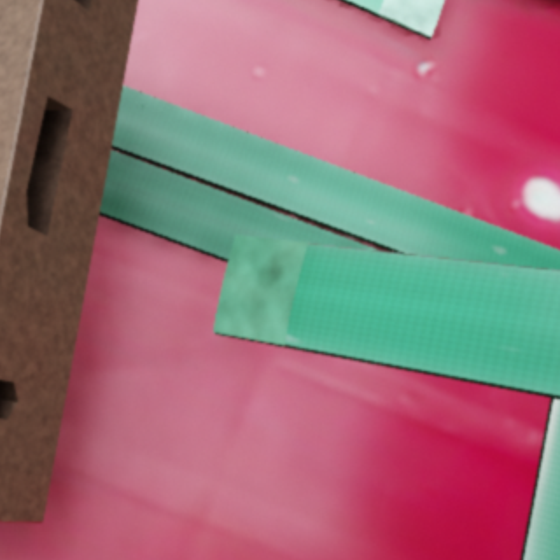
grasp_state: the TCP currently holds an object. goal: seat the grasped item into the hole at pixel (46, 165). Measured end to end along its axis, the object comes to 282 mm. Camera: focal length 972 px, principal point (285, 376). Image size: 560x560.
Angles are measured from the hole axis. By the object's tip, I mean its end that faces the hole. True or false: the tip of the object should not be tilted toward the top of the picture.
True

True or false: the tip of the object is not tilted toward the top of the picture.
False

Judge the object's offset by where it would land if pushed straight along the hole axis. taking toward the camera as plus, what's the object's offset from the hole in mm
-9.7 mm

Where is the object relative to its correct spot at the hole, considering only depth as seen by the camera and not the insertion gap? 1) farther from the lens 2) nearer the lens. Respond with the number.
1

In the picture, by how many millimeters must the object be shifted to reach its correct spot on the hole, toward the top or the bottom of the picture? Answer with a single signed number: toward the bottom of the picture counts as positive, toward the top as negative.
-16.9 mm

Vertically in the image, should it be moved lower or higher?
Higher

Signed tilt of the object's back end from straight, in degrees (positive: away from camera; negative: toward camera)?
-9.2°

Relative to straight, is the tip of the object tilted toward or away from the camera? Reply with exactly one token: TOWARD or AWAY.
AWAY
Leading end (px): (225, 283)
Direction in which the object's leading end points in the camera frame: [-0.79, -0.17, 0.59]
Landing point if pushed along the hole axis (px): (85, 273)
